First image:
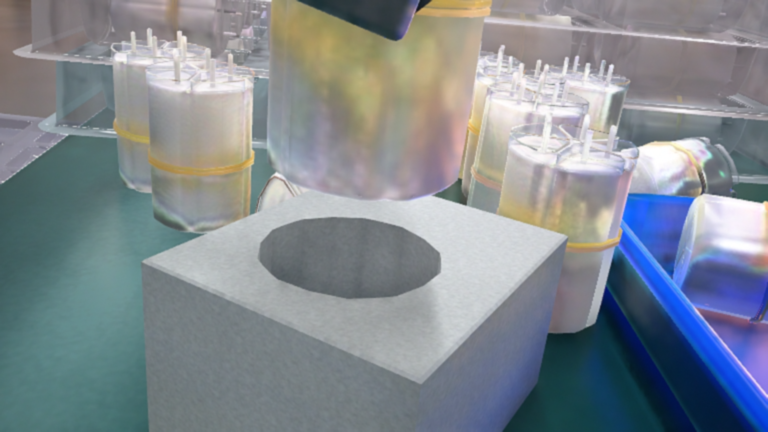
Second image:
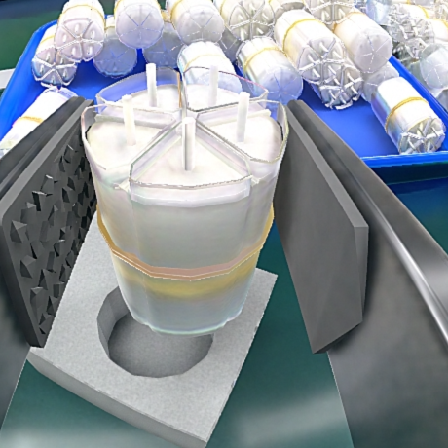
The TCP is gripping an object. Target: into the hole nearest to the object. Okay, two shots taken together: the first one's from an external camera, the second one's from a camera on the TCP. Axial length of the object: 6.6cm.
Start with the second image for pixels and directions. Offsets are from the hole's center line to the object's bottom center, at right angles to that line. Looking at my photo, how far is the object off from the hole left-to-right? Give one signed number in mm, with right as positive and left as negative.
+9.7 mm
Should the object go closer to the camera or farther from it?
Closer
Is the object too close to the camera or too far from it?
Too far
